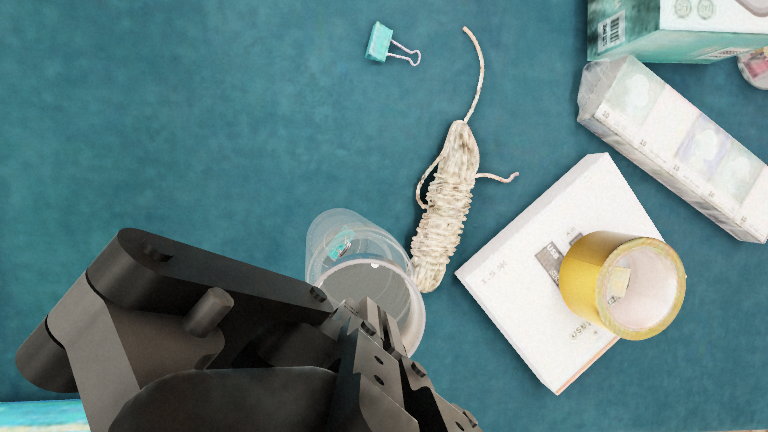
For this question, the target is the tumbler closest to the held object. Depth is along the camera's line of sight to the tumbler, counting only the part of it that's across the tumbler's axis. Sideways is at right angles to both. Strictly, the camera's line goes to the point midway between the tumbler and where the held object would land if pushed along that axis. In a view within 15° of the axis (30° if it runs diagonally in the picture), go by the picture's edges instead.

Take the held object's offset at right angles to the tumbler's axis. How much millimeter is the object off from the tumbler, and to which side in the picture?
4 mm to the left
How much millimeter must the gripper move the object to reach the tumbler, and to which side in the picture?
4 mm to the right
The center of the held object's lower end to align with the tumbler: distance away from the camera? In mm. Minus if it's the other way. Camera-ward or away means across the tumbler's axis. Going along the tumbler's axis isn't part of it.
+5
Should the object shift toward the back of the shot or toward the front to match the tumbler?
Toward the back
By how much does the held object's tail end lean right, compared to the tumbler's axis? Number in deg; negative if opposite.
-7
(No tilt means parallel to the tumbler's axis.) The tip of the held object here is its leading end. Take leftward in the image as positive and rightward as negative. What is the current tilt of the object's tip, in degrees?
-7°
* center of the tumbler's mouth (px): (363, 285)
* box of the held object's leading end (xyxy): [312, 252, 414, 352]
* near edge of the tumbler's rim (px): (342, 243)
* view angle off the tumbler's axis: 17 degrees
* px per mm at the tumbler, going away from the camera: 1.7
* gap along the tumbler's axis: 42 mm
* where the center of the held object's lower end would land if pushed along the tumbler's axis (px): (353, 281)
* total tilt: 7 degrees
